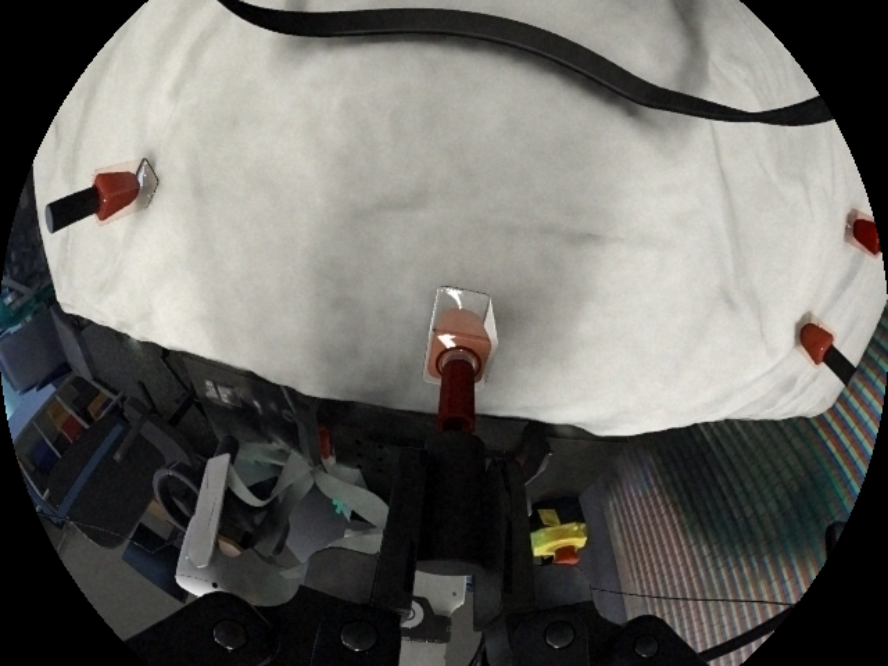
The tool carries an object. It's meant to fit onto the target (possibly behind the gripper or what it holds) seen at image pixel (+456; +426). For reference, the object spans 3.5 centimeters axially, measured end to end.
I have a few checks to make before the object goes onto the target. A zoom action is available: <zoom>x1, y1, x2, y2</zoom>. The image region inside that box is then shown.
<zoom>320, 360, 560, 600</zoom>
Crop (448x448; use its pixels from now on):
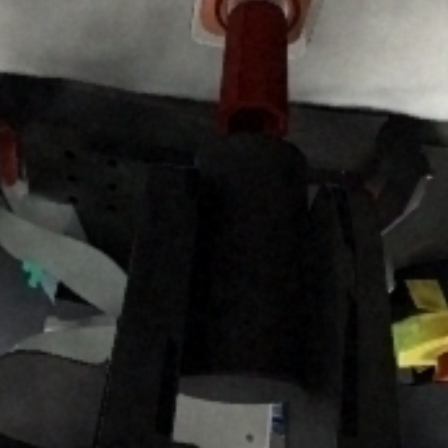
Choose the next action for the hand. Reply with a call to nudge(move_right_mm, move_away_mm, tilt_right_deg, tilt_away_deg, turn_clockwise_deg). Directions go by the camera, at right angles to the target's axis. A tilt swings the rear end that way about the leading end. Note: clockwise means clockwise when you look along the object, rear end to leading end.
nudge(0.0, 4.4, 1, -1, 0)
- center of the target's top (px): (253, 125)
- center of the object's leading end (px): (251, 165)
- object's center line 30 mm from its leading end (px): (238, 357)
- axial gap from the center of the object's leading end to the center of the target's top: 0.0119 m
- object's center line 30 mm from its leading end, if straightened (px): (241, 356)
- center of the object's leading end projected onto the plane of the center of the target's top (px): (253, 108)
